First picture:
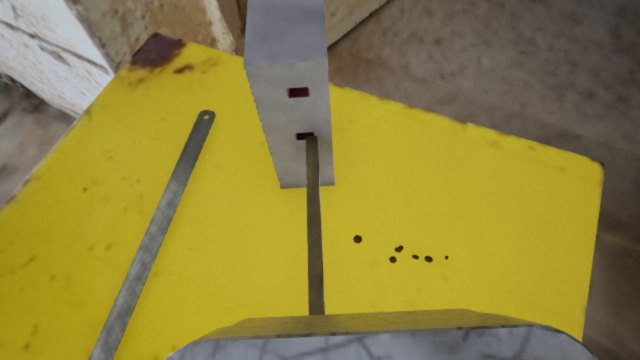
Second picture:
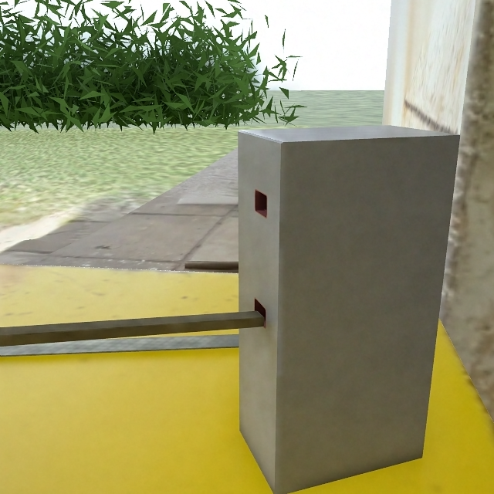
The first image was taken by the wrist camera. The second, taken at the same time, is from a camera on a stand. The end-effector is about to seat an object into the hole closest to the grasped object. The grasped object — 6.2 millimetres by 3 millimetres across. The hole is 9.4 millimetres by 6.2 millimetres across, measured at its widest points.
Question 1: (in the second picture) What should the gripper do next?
Tilt the object's tail end 4° toward the bottom of the picture, pivoting on its leading end. Twist it 3° clockwise, as seen from its tail end. Move the object 1.7 mm toward the top of the picture and 3.0 mm to the far side. Then slide it straight in.

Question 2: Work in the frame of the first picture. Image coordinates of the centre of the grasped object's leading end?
x=311, y=137

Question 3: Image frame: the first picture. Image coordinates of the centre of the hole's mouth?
x=305, y=136

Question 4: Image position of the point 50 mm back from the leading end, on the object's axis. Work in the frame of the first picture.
x=314, y=223

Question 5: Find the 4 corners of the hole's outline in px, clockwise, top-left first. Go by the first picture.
x=295, y=133, x=313, y=132, x=314, y=139, x=296, y=140

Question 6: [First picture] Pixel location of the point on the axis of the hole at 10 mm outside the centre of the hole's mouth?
x=305, y=152

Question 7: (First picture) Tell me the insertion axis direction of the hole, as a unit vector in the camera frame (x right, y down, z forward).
[-0.04, -0.87, 0.49]

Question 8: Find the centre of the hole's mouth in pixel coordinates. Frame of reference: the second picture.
x=259, y=312

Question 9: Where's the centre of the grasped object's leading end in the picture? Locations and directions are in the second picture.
x=261, y=318

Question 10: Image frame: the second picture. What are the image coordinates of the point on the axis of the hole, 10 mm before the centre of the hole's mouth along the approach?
x=228, y=317

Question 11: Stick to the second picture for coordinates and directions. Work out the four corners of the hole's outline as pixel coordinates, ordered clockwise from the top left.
x=254, y=297, x=265, y=309, x=265, y=328, x=254, y=316

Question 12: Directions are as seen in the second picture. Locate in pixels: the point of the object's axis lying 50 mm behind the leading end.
x=83, y=331

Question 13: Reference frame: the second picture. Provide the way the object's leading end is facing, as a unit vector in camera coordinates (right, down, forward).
[0.94, -0.02, 0.34]

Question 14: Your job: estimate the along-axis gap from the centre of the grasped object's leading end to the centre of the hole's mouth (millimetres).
1.0 mm

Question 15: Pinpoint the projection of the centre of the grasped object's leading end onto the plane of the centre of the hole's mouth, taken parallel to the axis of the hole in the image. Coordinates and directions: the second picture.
x=264, y=318

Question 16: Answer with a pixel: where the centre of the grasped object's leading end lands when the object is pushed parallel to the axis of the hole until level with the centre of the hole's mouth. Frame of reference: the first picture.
x=311, y=136
